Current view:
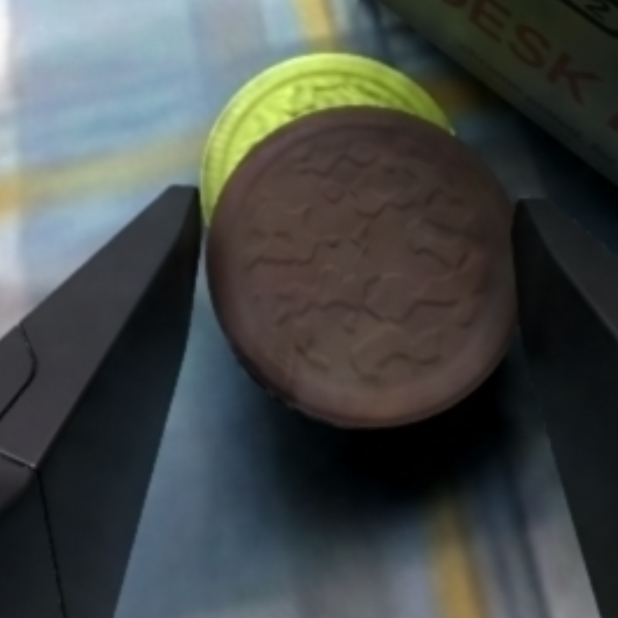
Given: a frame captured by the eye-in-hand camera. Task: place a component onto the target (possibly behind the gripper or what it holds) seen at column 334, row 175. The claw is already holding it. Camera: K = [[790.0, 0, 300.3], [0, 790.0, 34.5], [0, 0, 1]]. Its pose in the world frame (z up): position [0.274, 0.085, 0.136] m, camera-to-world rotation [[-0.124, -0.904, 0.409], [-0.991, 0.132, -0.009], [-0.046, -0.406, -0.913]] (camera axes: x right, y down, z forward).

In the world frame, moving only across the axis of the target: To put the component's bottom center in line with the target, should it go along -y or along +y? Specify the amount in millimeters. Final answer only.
+y, 2.1 mm
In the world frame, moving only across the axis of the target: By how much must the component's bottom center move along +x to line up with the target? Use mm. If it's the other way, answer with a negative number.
+15.6
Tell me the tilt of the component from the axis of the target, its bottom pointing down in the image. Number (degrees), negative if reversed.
+7
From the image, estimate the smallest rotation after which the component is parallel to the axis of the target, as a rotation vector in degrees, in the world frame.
[-3, -6, 0]
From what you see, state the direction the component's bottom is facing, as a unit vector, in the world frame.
[-0.11, 0.05, -0.99]
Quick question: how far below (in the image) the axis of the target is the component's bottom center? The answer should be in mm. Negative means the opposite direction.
+15.2
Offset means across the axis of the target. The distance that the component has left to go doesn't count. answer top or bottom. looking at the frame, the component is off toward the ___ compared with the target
bottom
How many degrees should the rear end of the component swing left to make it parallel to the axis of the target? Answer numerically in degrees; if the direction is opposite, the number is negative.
+2
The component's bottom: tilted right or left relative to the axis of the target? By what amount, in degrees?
left, 2°
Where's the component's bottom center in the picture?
(362, 260)
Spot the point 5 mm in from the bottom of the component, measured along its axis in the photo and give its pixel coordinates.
(364, 251)
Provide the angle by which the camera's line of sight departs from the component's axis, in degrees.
15°
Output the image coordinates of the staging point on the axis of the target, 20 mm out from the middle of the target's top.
(333, 141)
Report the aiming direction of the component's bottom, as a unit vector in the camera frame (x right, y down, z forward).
[0.01, 0.51, 0.86]
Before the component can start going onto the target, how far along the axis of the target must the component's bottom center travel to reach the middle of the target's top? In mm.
Hard to tell from nearly end-on: roughly 3 to 17 mm. A look from the side would settle it.
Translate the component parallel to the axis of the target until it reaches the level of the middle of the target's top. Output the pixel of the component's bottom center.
(361, 270)
